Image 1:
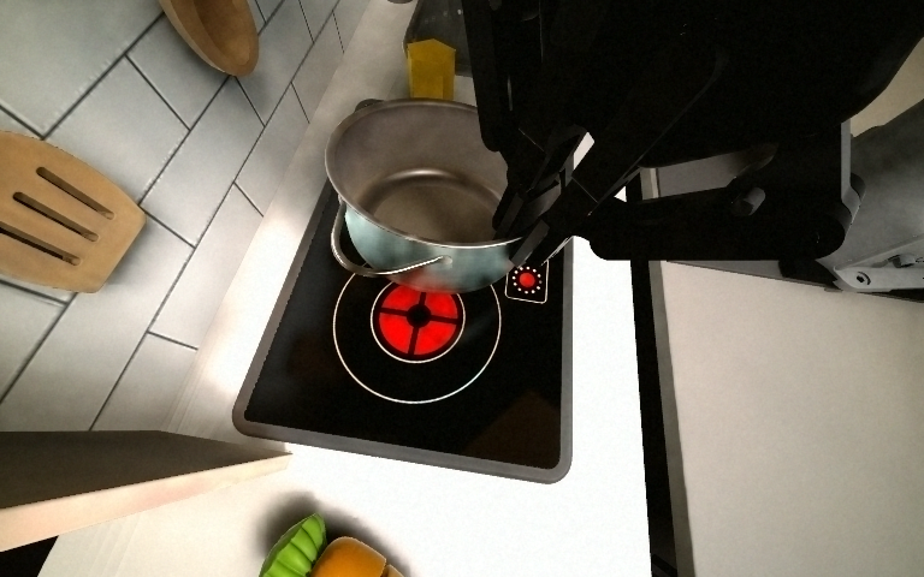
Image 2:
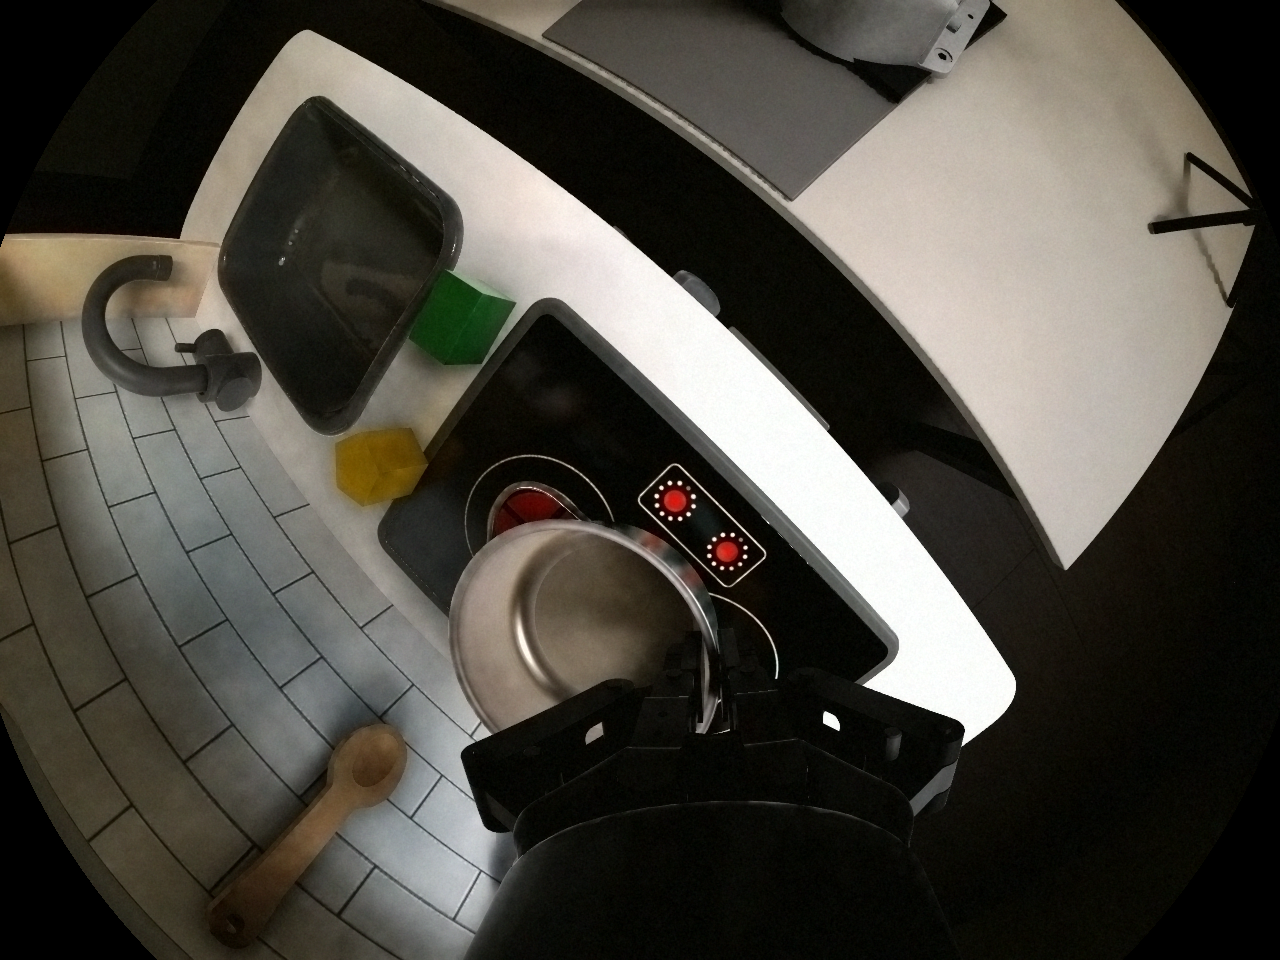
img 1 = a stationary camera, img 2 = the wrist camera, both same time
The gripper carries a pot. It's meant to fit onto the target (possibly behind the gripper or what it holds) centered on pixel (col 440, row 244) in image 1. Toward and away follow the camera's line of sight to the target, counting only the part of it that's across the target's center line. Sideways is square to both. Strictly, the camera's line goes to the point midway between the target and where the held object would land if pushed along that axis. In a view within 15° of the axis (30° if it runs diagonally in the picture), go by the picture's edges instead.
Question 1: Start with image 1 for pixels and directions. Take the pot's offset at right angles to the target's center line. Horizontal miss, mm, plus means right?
-1.0 mm

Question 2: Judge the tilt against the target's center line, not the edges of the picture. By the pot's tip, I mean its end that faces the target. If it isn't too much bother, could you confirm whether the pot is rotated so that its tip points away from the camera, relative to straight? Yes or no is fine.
No

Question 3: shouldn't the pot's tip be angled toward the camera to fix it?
no

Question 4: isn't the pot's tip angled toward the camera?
yes

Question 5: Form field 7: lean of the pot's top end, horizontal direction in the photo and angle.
Right, 7°

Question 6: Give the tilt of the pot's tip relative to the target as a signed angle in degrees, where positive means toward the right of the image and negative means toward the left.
-7°

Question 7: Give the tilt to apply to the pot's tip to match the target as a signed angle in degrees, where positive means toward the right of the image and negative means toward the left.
+7°

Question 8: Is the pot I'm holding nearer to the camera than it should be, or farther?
It's nearer than it should be.

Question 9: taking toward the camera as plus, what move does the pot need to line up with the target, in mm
-1.9 mm
